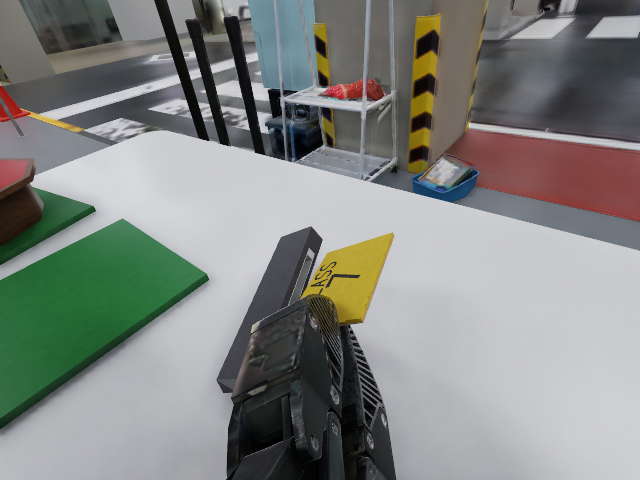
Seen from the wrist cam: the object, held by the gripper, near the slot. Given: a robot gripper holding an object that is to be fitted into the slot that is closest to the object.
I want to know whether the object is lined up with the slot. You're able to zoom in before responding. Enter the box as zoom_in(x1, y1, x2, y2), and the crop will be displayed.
zoom_in(170, 170, 430, 430)
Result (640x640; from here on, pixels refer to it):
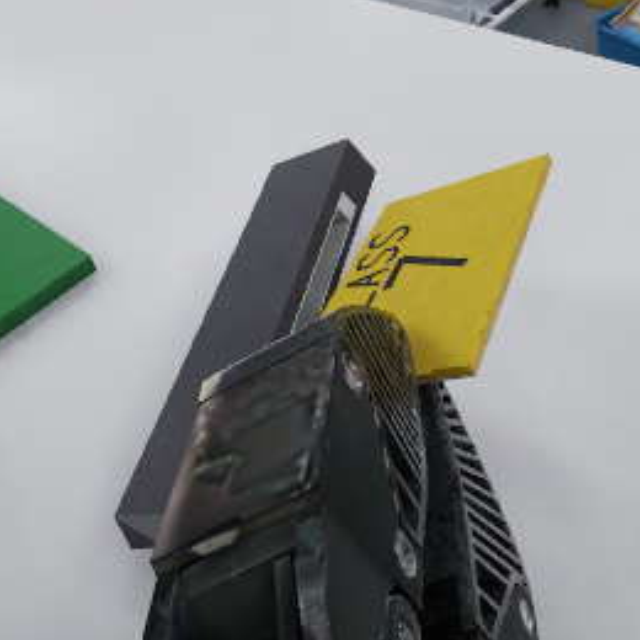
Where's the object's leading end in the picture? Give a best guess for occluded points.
[339, 292]
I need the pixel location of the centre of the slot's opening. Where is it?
[304, 326]
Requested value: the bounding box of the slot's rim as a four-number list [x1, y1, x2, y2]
[244, 207, 350, 474]
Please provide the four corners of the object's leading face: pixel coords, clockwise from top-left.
[386, 203], [392, 211], [279, 407], [271, 397]
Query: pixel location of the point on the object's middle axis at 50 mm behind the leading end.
[517, 248]
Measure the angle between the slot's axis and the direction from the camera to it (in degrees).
48°
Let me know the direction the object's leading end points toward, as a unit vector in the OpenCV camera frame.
[-0.78, 0.27, 0.57]
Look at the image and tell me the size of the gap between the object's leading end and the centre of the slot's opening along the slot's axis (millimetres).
10.6 mm
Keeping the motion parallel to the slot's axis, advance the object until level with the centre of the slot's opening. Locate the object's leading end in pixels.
[308, 299]
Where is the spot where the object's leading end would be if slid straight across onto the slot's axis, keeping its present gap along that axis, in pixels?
[336, 319]
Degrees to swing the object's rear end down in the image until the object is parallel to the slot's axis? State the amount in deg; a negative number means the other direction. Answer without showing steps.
1
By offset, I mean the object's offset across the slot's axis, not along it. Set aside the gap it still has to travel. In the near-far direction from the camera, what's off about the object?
It's too far from the camera.
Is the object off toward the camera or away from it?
away
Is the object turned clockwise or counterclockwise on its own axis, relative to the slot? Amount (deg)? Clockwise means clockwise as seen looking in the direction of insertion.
Clockwise, 13°
